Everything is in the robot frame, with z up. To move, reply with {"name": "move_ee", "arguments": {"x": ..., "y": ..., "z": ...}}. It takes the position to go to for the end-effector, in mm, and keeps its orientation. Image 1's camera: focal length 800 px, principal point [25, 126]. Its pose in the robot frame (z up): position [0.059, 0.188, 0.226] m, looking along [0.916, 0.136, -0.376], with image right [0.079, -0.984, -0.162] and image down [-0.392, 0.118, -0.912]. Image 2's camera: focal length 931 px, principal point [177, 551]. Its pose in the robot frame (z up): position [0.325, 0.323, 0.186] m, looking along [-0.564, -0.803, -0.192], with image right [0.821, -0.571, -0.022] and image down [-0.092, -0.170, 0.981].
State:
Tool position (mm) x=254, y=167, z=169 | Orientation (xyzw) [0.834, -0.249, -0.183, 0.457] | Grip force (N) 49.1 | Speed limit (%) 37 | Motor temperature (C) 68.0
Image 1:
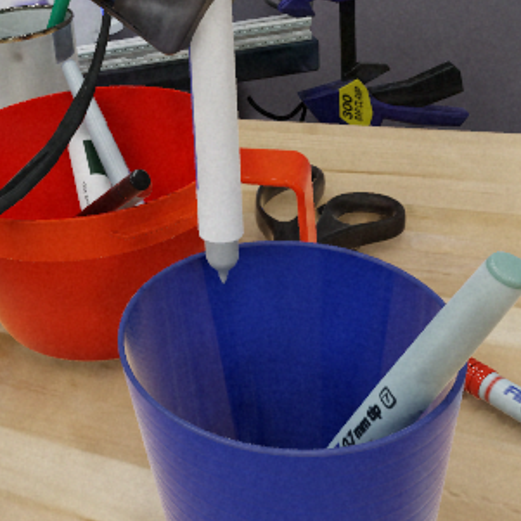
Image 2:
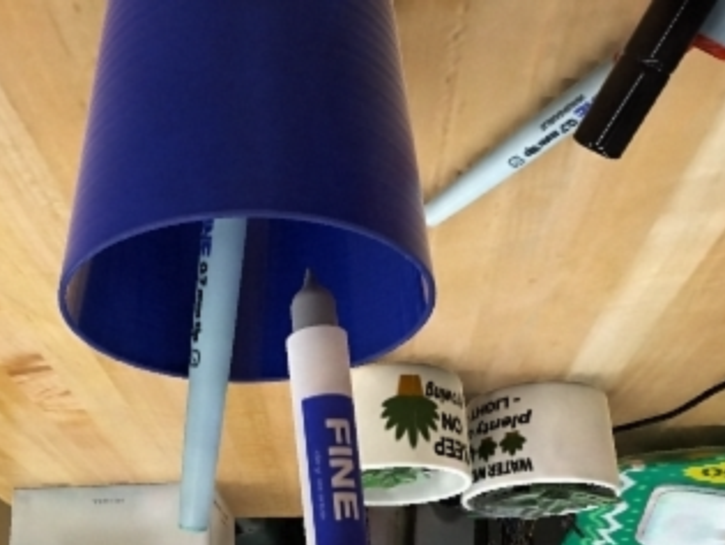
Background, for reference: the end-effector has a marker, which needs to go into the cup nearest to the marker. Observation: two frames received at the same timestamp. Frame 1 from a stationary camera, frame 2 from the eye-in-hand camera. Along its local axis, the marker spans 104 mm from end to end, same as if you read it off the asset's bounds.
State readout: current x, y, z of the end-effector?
x=254, y=167, z=169

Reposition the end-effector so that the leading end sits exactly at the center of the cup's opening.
{"name": "move_ee", "arguments": {"x": 233, "y": 156, "z": 169}}
